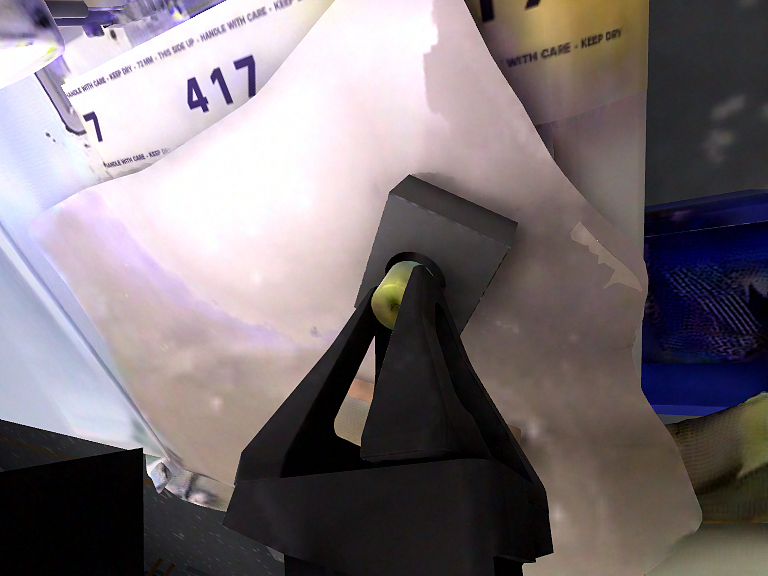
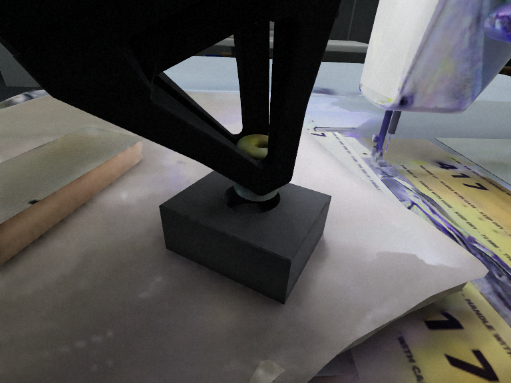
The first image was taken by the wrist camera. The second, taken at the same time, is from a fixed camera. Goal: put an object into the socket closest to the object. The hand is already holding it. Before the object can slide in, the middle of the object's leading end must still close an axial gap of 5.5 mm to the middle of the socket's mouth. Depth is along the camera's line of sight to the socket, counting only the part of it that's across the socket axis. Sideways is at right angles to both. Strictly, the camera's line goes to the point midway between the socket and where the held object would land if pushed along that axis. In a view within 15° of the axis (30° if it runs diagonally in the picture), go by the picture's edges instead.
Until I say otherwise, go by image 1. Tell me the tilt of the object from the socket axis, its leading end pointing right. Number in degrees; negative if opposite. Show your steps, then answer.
Leading end at [411, 283]
20 mm back along its center line: [396, 307]
If it were straight, that would be at [393, 311]
The difference has a component of 1.0 px right
At about 2.79 px/mm, that's 1.0 / 2.79 = 0.4 mm
Its rear end leans asin(0.4 / 20) = 1° that way, so its leading end points left
Answer: -1
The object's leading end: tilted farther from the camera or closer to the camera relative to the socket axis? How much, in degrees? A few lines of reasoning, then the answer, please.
Leading end at [411, 283]
20 mm back along its center line: [396, 307]
If it were straight, that would be at [393, 311]
The difference has a component of 4.7 px closer to the camera
At about 2.11 px/mm, that's 4.7 / 2.11 = 2.2 mm
Its rear end leans asin(2.2 / 20) = 6° that way, so its leading end points farther from the camera
Answer: Farther, 6 deg
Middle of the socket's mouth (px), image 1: [414, 279]
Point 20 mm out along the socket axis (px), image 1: [397, 306]
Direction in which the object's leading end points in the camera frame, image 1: [0.31, -0.44, 0.84]
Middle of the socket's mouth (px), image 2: [252, 196]
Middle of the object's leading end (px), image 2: [255, 187]
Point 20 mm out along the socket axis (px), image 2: [254, 156]
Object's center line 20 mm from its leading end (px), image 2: [262, 146]
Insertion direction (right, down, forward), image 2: [-0.05, 0.85, 0.53]
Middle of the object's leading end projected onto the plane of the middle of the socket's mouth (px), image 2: [255, 197]
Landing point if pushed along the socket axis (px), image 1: [415, 276]
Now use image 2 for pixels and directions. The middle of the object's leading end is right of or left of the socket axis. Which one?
Right
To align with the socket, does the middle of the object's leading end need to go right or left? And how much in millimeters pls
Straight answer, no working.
Left, 1.5 mm
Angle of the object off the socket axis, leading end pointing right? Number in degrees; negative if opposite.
-5
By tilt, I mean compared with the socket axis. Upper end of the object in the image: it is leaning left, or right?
right
